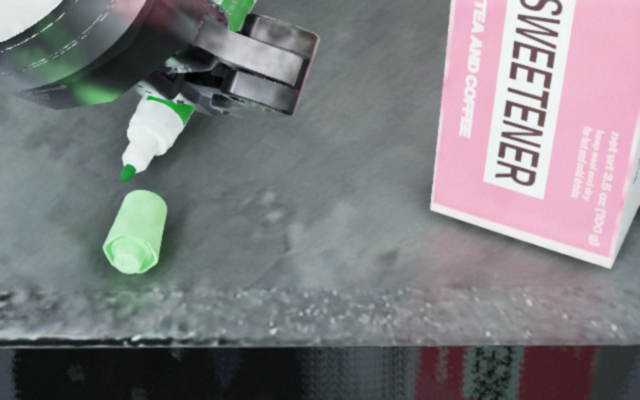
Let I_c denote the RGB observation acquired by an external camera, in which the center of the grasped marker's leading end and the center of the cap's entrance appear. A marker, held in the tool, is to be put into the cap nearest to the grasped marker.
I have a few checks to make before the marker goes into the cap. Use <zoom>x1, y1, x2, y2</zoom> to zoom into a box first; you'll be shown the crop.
<zoom>30, 80, 190, 240</zoom>
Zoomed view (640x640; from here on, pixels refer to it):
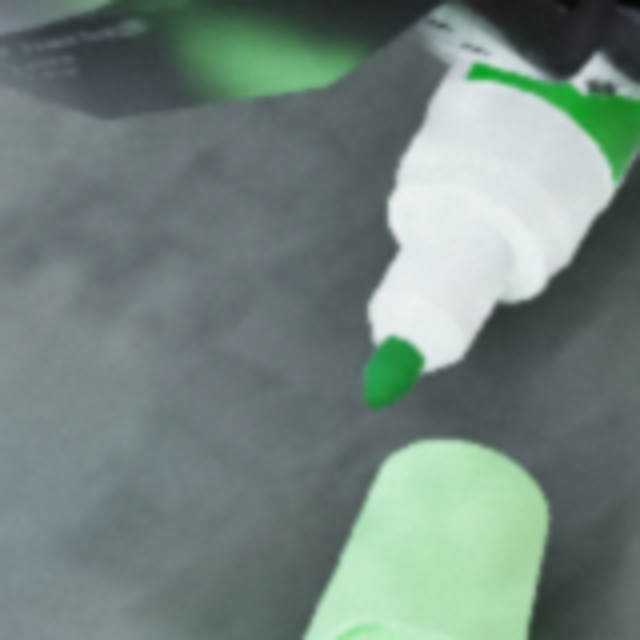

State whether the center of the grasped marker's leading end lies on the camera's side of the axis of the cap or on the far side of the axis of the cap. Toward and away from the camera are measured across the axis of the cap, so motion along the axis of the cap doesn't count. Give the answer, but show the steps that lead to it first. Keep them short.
Leading end at (373, 404), cap at (462, 503)
Gap along the axis ≈ 6.9 mm
Pushed straight in, it lands at (354, 460)
Its miss has a component of 7.7 px towards the camera
Scale that way ≈ 7.97 px/mm
Offset = 7.7 / 7.97 = 1.0 mm
Answer: camera's side

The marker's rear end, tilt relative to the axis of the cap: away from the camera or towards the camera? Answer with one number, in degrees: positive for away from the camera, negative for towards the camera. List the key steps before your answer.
Leading end at (373, 404)
30 mm back along its center line: (519, 153)
If it were straight, that would be at (450, 169)
The difference has a component of 45.3 px towards the camera
At about 8.03 px/mm, that's 45.3 / 8.03 = 5.6 mm
Its rear end leans asin(5.6 / 30) = 11° that way, so its leading end points away from the camera
Answer: -11

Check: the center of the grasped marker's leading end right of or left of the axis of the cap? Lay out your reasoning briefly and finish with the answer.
Leading end at (373, 404), cap at (462, 503)
Gap along the axis ≈ 6.9 mm
Pushed straight in, it lands at (354, 460)
Its miss has a component of 115.3 px left
Scale that way ≈ 11.75 px/mm
Offset = 115.3 / 11.75 = 9.8 mm
Answer: left

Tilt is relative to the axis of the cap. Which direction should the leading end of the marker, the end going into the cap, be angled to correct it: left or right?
right

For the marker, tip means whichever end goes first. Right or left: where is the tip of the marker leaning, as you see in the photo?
left

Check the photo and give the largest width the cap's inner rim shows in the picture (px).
161

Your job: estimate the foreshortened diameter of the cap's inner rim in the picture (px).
109

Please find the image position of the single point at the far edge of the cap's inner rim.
(444, 555)

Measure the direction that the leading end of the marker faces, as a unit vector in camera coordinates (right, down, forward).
[-0.38, 0.74, -0.56]

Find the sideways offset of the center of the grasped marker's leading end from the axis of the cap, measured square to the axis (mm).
9.9
